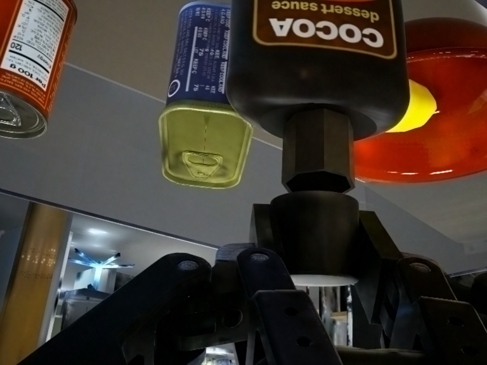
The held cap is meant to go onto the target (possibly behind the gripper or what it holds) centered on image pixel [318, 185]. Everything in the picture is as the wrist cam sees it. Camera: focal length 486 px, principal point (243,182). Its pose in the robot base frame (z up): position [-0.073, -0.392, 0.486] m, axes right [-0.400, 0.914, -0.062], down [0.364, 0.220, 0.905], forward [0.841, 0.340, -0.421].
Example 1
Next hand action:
Swing the held cap's back end 6.1° nearer to the camera, pivoting on its leading end. Move the held cap 1.5 mm to the right and 2.7 mm nearer to the camera. Then guide it straight on.
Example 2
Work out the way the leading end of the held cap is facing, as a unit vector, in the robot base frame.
[-0.09, -0.05, -0.99]
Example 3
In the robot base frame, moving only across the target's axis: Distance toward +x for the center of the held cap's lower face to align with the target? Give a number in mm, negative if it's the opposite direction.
-3.1
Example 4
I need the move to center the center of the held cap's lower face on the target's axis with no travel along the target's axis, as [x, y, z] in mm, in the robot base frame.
[-3.1, -0.1, 0.0]
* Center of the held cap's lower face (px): (313,203)
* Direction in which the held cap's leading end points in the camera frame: [0.05, -0.95, 0.32]
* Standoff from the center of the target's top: 5.6 mm
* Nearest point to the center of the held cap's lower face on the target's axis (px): (318,200)
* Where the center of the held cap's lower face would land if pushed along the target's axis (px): (313,188)
